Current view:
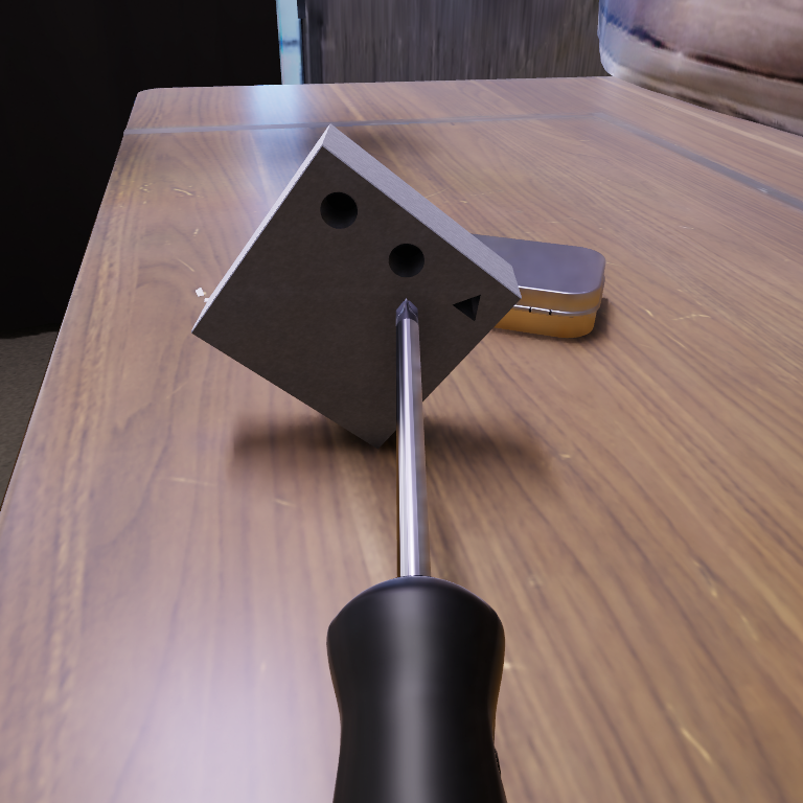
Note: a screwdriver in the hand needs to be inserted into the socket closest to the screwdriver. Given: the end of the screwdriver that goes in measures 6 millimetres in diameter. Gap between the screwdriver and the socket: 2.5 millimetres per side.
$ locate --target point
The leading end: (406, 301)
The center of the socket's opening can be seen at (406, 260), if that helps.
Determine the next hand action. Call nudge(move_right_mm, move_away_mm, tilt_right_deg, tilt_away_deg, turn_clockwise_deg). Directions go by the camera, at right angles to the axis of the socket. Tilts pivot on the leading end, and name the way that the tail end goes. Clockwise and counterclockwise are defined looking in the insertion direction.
nudge(-0.1, -2.3, -1, -5, 0)

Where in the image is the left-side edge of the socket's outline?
(388, 260)

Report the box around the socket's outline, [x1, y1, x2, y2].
[388, 243, 424, 277]

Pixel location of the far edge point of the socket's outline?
(406, 277)

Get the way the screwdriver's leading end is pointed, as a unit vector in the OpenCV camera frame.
[-0.01, -0.61, 0.79]

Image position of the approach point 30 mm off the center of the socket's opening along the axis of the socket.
(406, 303)

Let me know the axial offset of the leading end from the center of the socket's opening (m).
0.0239 m

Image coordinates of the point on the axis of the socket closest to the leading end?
(406, 293)

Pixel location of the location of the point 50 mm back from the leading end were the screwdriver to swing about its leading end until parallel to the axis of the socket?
(406, 398)

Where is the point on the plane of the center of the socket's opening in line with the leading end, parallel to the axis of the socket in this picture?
(406, 267)
